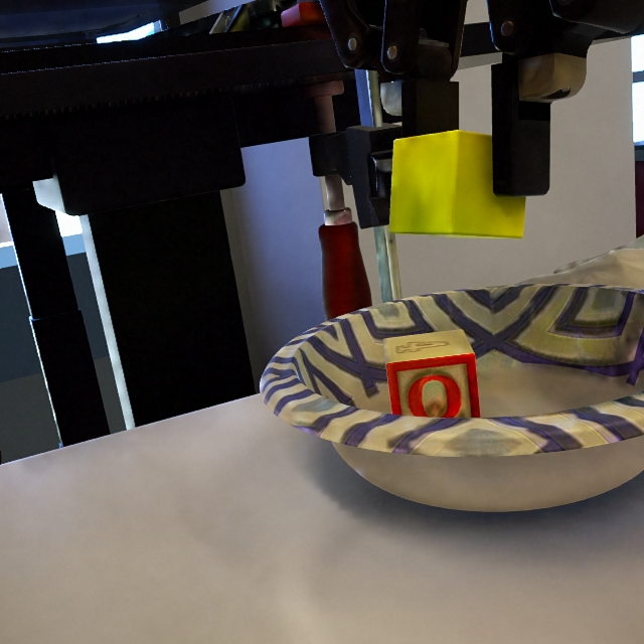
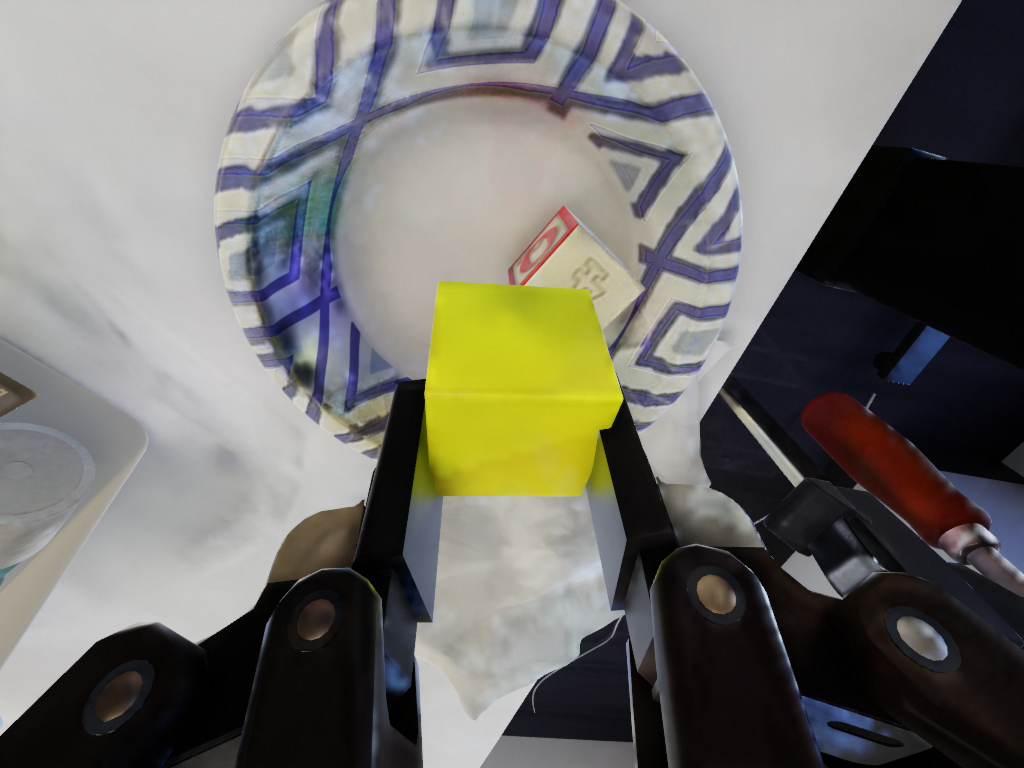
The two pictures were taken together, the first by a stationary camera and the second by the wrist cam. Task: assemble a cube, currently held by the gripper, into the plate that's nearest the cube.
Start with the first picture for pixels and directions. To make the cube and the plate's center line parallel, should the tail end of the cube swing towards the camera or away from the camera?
towards

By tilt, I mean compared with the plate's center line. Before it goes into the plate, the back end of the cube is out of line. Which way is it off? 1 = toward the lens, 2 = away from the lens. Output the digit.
2

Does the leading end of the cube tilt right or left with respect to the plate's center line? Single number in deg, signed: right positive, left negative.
-8.2

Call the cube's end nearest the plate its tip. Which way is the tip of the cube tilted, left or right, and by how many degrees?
Left, 8.2 degrees

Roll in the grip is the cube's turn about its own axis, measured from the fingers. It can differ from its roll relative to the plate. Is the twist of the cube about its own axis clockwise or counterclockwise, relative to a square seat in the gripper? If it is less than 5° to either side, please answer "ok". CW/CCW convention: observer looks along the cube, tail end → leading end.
clockwise
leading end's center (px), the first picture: [454, 236]
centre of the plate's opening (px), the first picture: [490, 342]
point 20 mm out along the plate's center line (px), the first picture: [485, 282]
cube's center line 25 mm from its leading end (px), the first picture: [459, 154]
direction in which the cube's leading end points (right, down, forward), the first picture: [-0.04, 0.99, 0.10]
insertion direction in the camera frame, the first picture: [0.13, 0.96, 0.26]
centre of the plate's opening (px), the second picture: [486, 306]
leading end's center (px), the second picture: [508, 341]
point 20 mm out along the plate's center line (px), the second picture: [485, 336]
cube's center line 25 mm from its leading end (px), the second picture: [515, 433]
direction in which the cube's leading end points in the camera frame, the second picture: [-0.06, -0.72, 0.69]
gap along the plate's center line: 3.6 cm
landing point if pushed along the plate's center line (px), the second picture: [504, 285]
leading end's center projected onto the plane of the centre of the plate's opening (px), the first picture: [464, 345]

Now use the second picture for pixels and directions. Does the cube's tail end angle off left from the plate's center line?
no

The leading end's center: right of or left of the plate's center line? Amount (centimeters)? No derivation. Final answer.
right, 0.5 cm
